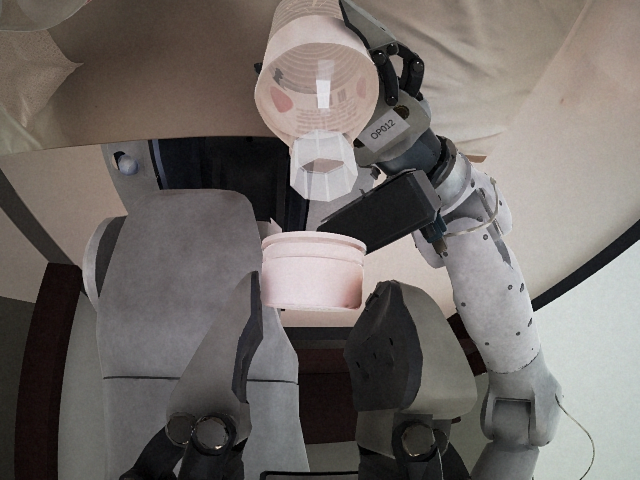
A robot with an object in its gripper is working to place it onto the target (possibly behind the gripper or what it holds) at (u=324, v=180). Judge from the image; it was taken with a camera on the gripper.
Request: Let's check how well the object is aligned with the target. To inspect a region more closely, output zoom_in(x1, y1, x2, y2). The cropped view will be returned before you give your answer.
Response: zoom_in(190, 80, 470, 360)
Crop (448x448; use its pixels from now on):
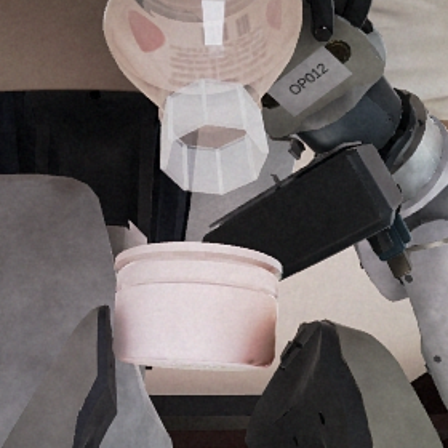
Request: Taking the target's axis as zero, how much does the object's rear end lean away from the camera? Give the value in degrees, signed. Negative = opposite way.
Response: 16
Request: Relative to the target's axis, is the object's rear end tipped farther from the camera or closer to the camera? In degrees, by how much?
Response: Farther, 16 deg
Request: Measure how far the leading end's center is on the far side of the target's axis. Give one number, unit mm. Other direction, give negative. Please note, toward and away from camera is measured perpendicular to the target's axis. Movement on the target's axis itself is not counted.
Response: -5
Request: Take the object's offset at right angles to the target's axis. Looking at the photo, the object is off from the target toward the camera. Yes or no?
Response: Yes
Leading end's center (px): [198, 267]
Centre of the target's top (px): [214, 160]
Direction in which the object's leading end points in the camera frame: [0.05, -0.96, 0.28]
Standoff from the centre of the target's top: 34 mm
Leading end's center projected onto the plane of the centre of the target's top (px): [192, 147]
